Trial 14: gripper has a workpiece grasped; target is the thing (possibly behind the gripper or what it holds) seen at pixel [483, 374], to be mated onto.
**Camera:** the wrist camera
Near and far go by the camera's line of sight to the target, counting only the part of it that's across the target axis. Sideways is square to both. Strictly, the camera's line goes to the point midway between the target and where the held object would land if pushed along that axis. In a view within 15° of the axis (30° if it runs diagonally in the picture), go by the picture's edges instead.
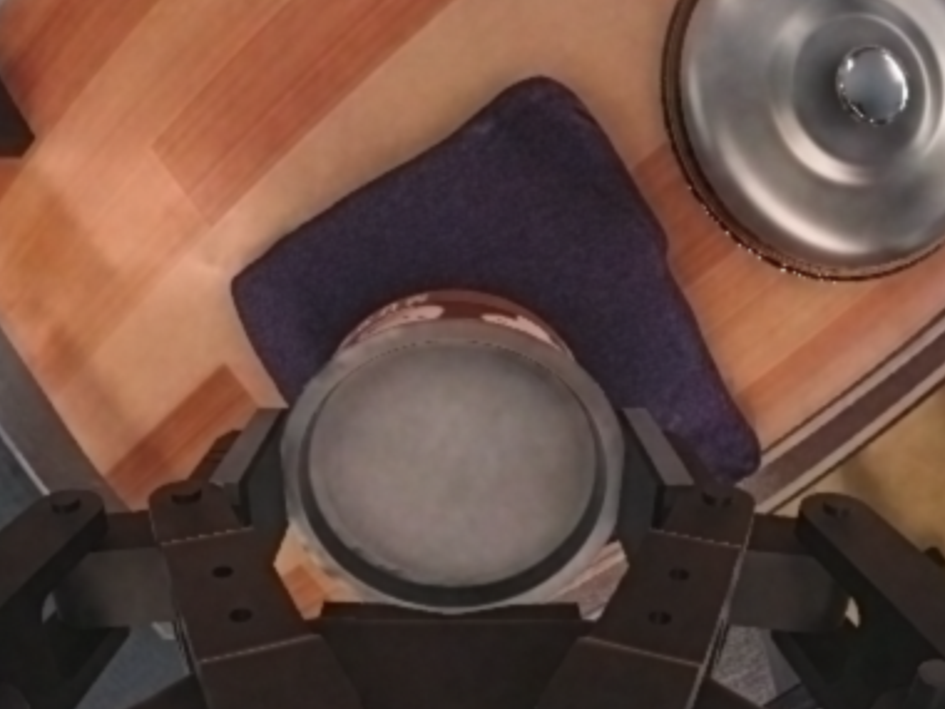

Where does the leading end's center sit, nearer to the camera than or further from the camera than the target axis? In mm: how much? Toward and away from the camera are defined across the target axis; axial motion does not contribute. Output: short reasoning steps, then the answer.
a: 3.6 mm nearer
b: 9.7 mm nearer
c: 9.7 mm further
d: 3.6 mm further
Leading end at (453, 419), target at (483, 374)
Gap along the axis ≈ 9.9 mm
Pushed straight on, it lands at (461, 405)
Its miss has a component of 38.3 px further from the camera
Scale that way ≈ 3.96 px/mm
Offset = 38.3 / 3.96 = 9.7 mm
=> c
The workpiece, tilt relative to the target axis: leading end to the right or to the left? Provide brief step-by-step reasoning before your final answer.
Leading end at (453, 419)
30 mm back along its center line: (451, 485)
If it were straight, that would be at (421, 473)
The difference has a component of 31.8 px to the right
At about 5.26 px/mm, that's 31.8 / 5.26 = 6.0 mm
Its tail end leans asin(6.0 / 30) = 12° that way, so its leading end points to the left
=> left
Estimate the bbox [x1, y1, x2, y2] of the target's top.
[208, 58, 770, 620]
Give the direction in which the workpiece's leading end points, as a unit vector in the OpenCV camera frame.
[0.03, -0.27, 0.96]
